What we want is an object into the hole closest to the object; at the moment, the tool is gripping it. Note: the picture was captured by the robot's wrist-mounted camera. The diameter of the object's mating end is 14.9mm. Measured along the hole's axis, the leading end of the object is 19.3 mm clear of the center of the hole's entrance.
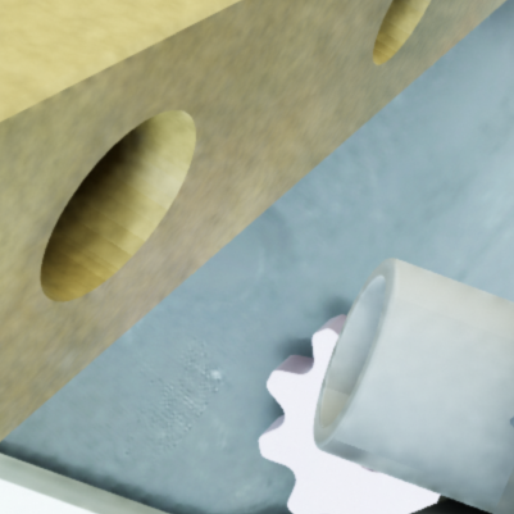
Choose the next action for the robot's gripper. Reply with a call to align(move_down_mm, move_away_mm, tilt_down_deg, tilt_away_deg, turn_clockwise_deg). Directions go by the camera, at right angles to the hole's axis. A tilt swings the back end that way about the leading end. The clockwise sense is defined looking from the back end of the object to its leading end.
align(0.0, 0.5, 11, -18, 0)
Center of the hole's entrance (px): (124, 206)
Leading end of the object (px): (351, 349)
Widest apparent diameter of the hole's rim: 231 px
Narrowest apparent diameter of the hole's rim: 86 px
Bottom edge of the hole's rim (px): (54, 301)
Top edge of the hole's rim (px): (190, 115)
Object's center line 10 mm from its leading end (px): (479, 396)
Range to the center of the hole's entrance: 7.1 cm
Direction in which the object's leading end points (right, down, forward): [-0.88, -0.39, -0.26]
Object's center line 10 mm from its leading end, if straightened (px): (474, 427)
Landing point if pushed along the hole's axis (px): (122, 204)
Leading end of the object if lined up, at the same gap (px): (352, 349)
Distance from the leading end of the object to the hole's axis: 0.5 mm
